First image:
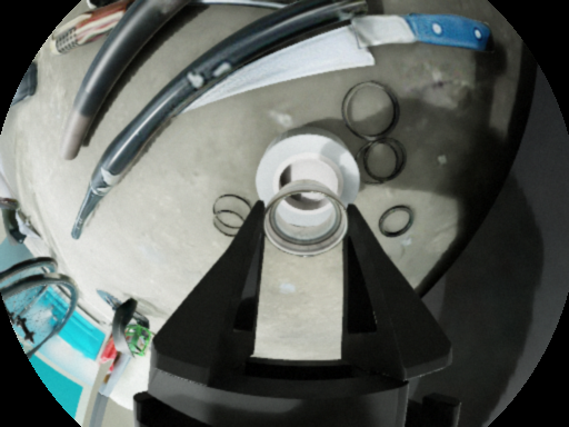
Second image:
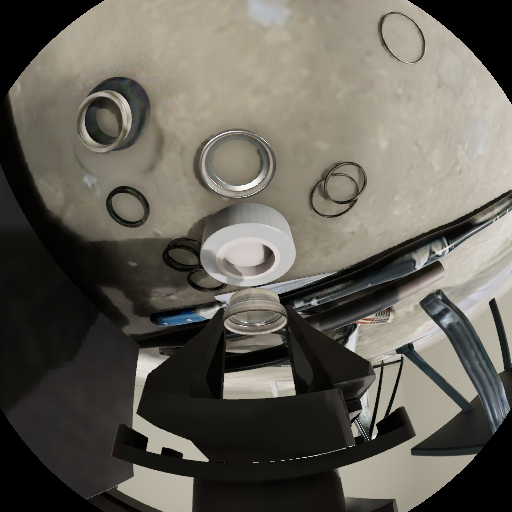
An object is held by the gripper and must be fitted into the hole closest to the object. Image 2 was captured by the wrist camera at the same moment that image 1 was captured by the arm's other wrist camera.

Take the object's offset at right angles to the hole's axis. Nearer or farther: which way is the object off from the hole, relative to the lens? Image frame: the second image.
Farther
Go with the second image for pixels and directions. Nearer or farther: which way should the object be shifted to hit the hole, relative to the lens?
Nearer
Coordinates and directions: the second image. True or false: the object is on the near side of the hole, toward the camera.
False
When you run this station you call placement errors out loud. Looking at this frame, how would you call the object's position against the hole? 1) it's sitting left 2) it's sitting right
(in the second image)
2
